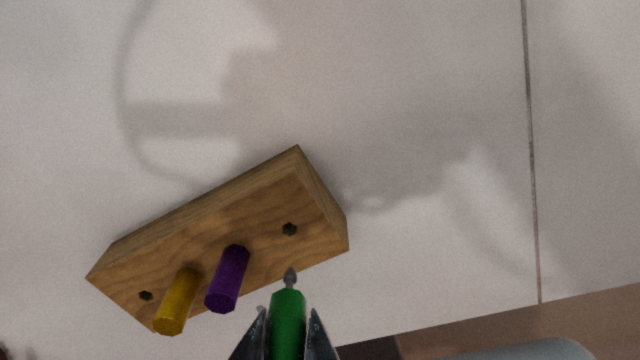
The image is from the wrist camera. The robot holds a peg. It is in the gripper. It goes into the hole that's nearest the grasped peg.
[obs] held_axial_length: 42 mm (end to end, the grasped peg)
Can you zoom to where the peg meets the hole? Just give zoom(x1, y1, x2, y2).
zoom(230, 180, 380, 330)
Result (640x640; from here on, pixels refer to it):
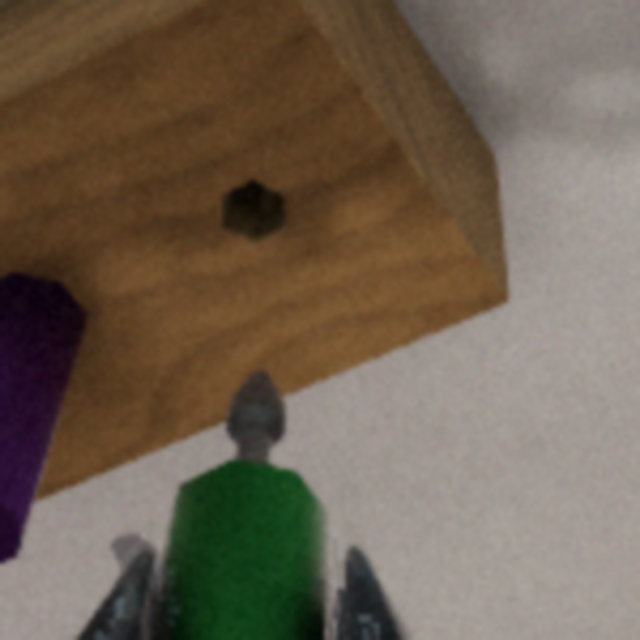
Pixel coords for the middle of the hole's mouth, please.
[252, 212]
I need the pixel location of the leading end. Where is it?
[260, 376]
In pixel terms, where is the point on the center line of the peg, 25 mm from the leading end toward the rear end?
[239, 616]
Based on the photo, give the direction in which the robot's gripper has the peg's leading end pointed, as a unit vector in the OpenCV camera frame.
[-0.02, -0.42, 0.91]
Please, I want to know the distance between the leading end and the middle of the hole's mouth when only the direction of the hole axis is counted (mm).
20.8 mm
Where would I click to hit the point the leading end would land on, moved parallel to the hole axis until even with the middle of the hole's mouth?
[277, 217]
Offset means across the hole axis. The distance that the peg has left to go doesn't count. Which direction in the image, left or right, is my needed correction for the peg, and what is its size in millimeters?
Left, 2.3 mm
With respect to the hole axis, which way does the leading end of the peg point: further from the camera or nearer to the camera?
further
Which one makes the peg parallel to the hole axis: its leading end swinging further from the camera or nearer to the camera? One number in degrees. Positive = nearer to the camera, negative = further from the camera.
6
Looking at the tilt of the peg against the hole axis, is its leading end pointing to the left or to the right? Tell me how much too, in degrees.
left, 1°
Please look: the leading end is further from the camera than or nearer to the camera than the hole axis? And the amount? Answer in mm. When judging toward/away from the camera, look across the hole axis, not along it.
further, 0.3 mm
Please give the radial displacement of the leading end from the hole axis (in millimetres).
2.4 mm
